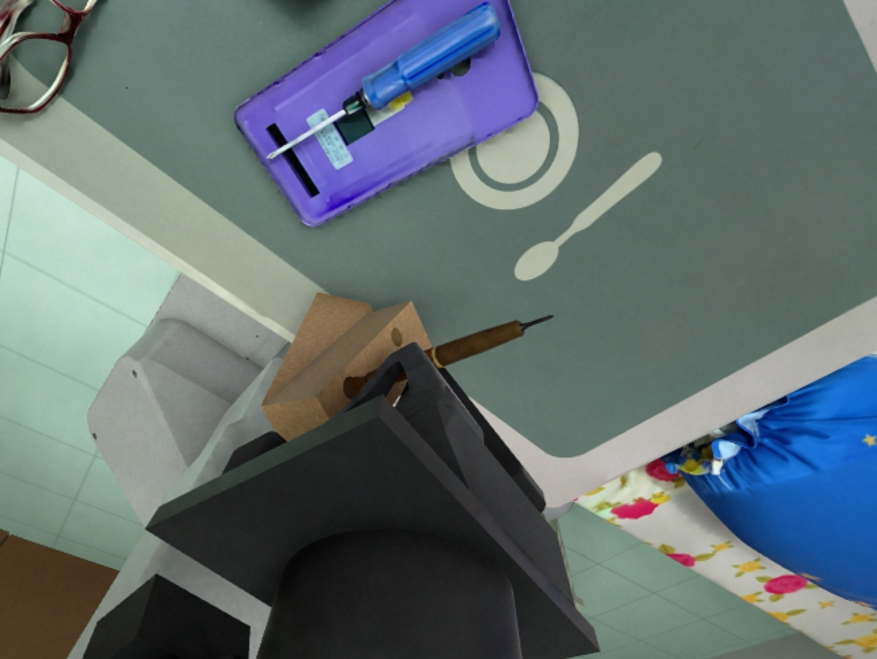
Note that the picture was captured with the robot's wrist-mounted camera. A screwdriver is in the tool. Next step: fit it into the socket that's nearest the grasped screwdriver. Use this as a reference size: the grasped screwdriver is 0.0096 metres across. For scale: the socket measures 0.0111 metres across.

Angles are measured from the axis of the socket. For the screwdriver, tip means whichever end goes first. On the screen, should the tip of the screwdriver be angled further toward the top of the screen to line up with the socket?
Yes
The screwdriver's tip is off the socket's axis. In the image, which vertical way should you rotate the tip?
Up
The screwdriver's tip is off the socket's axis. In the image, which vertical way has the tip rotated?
Down
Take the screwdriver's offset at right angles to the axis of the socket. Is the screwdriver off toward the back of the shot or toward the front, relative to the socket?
Toward the back
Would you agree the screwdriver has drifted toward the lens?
No
